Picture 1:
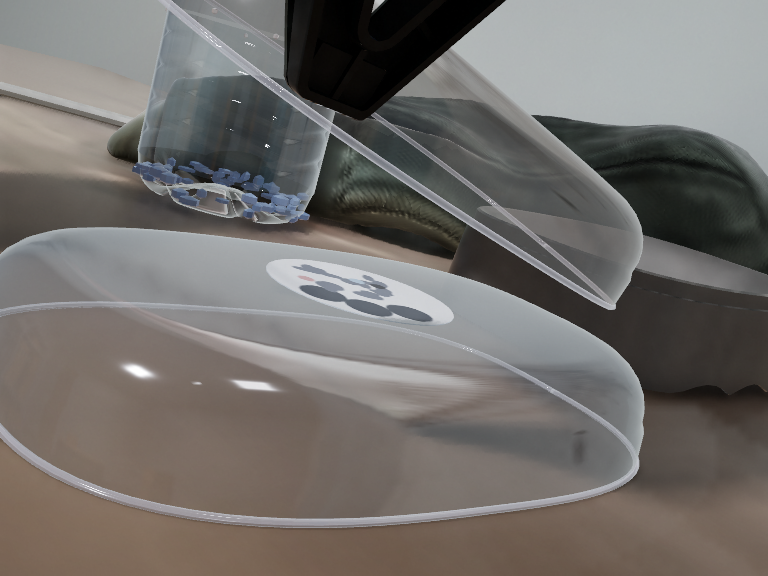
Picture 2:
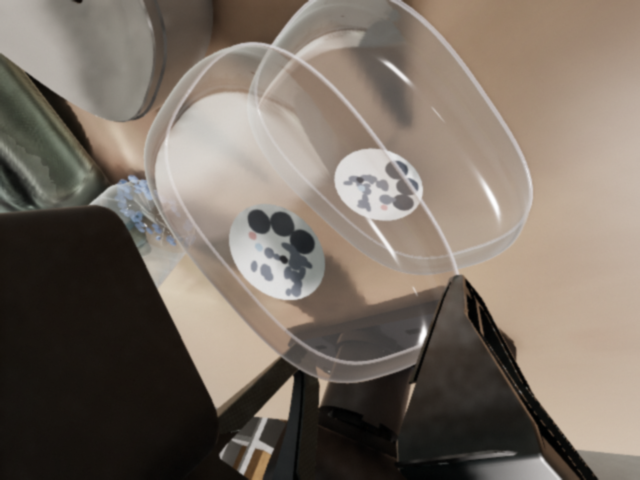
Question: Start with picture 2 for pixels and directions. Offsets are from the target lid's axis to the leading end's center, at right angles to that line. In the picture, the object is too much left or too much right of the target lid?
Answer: Too much left

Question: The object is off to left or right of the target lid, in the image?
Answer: Left

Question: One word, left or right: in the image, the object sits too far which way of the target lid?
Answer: left

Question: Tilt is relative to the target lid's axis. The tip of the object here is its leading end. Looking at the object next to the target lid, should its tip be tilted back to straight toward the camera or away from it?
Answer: Its tip should be tilted back toward the camera.

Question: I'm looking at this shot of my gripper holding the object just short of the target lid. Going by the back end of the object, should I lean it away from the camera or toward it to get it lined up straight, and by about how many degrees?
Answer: Away from the camera, 20°

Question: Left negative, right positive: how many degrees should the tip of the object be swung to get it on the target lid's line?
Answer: -8°

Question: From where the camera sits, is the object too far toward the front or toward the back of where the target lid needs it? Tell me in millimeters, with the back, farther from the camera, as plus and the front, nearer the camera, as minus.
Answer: +13 mm

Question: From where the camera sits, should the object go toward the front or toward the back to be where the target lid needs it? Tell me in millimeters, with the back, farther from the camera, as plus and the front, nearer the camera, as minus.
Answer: -13 mm

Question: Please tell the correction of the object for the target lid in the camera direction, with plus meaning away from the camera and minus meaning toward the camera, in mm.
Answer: -13 mm
